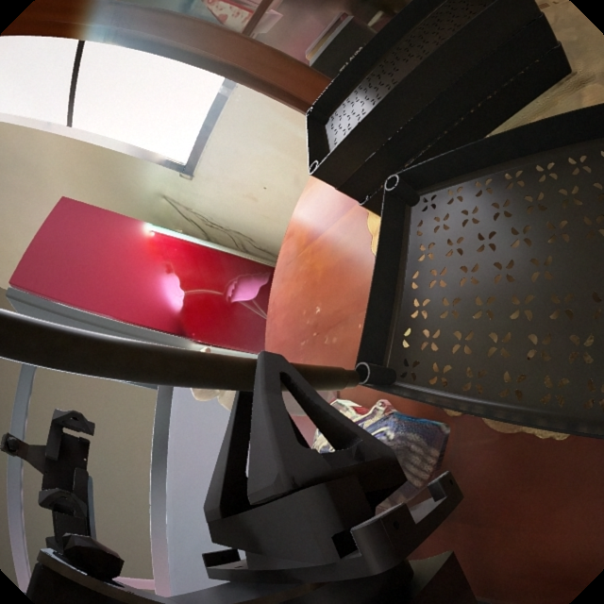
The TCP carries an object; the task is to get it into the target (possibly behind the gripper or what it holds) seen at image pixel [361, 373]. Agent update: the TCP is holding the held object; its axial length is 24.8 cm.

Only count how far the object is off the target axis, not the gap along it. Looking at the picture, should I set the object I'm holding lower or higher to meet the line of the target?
higher

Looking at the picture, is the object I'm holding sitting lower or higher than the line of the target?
lower

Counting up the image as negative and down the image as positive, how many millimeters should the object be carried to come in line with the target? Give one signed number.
-5.0 mm

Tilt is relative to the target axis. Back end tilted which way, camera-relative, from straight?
Toward the camera.

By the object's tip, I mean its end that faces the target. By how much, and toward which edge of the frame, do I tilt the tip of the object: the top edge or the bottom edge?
3.7° toward the bottom edge
